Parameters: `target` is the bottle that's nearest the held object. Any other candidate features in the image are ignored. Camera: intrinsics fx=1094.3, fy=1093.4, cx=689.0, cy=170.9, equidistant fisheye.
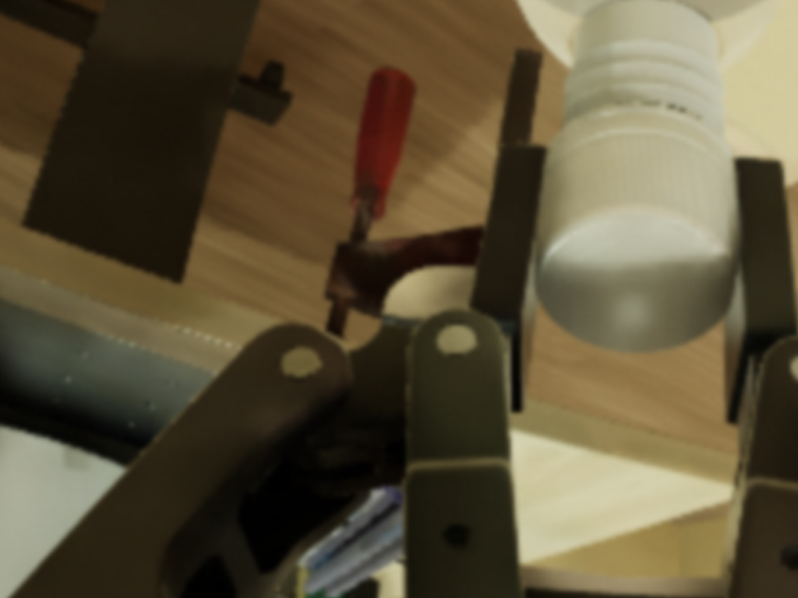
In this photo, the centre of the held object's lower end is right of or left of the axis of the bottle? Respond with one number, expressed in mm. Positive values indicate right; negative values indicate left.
-0.3
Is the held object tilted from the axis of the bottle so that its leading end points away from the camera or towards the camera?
away
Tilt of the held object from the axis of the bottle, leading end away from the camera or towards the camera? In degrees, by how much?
away, 18°
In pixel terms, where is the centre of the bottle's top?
(642, 147)
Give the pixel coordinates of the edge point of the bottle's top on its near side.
(644, 101)
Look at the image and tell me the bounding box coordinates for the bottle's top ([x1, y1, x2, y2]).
[565, 101, 719, 188]
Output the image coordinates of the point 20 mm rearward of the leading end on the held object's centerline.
(635, 272)
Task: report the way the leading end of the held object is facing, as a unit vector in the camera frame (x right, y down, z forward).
[0.00, -0.62, 0.78]
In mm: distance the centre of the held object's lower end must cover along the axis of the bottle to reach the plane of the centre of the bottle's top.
6.8 mm
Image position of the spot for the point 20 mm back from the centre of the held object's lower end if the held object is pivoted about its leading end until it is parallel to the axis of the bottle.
(636, 297)
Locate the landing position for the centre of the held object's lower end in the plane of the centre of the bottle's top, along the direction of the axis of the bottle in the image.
(640, 149)
